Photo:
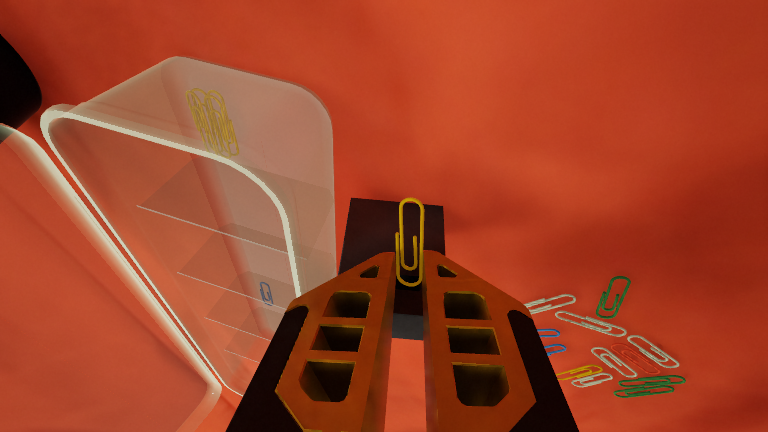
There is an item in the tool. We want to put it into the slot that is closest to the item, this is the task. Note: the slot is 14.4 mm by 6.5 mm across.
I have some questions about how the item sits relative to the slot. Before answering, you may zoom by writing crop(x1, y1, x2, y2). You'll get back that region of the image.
crop(330, 210, 500, 380)
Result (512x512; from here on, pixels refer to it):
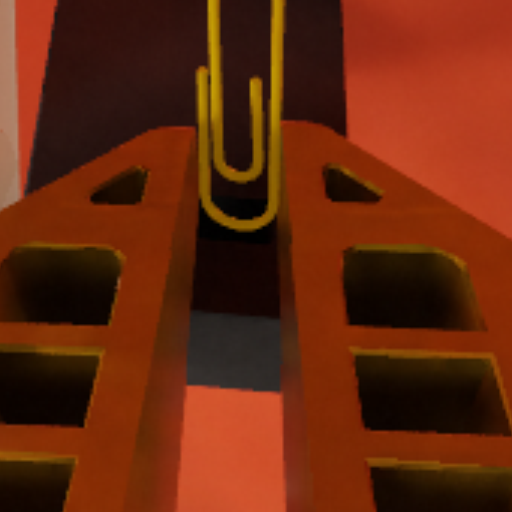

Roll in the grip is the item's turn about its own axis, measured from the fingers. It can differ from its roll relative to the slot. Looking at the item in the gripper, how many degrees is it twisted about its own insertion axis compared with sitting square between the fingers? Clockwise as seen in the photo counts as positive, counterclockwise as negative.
10.1°

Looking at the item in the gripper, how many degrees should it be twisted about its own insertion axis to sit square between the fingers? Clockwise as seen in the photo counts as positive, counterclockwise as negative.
-10.1°

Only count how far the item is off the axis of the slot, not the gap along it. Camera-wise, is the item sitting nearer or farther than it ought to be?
nearer

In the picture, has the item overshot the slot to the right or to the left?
It has overshot to the right.

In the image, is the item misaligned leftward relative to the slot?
No

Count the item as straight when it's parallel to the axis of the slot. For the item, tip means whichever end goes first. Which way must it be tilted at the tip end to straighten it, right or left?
left

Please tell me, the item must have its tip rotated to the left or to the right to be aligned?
To the left.

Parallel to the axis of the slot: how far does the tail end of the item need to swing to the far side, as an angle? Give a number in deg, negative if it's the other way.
-15.1

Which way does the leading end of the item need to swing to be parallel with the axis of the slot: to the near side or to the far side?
Far side

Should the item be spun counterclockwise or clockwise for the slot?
Counterclockwise

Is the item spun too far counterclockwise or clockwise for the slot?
Clockwise
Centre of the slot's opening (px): (219, 217)
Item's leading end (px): (239, 228)
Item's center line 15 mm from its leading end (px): (237, 123)
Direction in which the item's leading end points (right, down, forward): [0.04, 0.84, 0.54]
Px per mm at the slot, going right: 8.0
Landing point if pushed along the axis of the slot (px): (228, 277)
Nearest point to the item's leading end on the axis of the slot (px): (229, 166)
